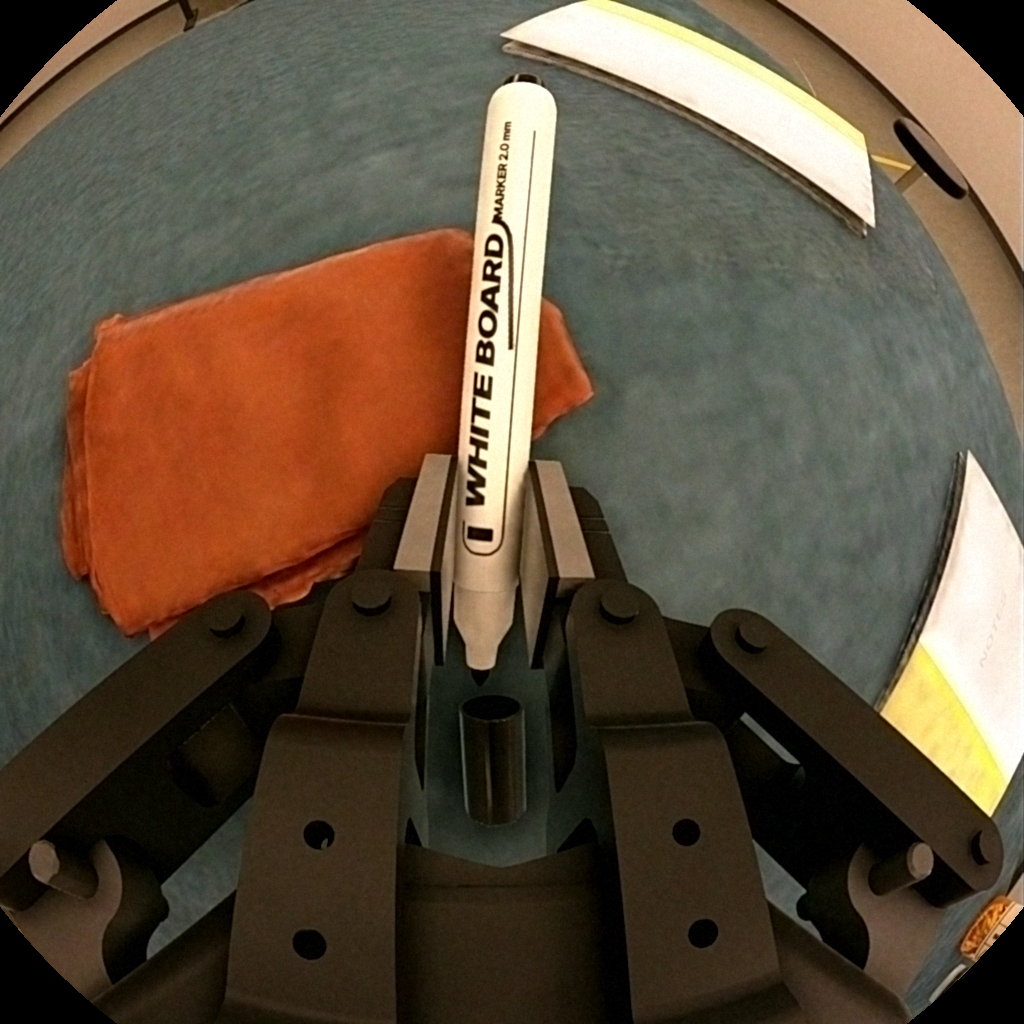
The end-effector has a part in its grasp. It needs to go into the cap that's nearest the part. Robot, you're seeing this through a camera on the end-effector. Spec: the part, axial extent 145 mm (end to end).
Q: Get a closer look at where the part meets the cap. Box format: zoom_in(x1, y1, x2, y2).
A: zoom_in(380, 510, 630, 760)
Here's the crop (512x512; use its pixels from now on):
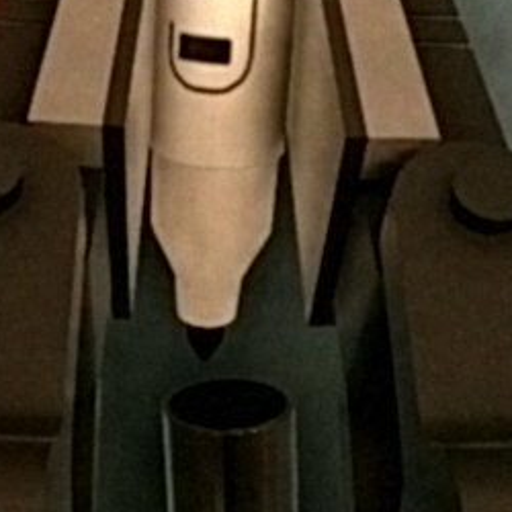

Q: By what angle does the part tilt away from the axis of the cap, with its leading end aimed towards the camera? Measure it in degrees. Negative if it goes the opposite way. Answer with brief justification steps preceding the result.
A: If it were straight, the part would be seen about 67° from end-on
It's seen about 57° from end-on
Its rear end leans 67 - 57 = 10° towards the camera, so its leading end points away from the camera
Answer: -10

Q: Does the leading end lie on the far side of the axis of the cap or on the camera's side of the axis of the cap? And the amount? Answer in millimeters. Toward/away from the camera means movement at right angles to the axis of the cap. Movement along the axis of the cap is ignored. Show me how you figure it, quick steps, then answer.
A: Leading end at (204, 356), cap at (227, 403)
Gap along the axis ≈ 5.1 mm
Pushed straight in, it lands at (205, 395)
Its miss has a component of 8.1 px away from the camera
Scale that way ≈ 3.62 px/mm
Offset = 8.1 / 3.62 = 2.2 mm
Answer: 2.2 mm to the far side

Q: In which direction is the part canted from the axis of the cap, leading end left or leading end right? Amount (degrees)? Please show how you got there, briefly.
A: Leading end at (204, 356)
30 mm back along its center line: (218, 109)
If it were straight, that would be at (196, 98)
The difference has a component of 21.7 px right
At about 9.45 px/mm, that's 21.7 / 9.45 = 2.3 mm
Its rear end leans asin(2.3 / 30) = 4° that way, so its leading end points left
Answer: 4° left

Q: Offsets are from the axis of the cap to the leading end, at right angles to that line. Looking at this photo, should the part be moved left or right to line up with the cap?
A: It should be moved right.
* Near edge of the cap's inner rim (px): (229, 428)
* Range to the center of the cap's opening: 10.7 cm
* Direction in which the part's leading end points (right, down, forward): [-0.07, 0.98, 0.19]
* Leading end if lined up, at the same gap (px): (226, 363)
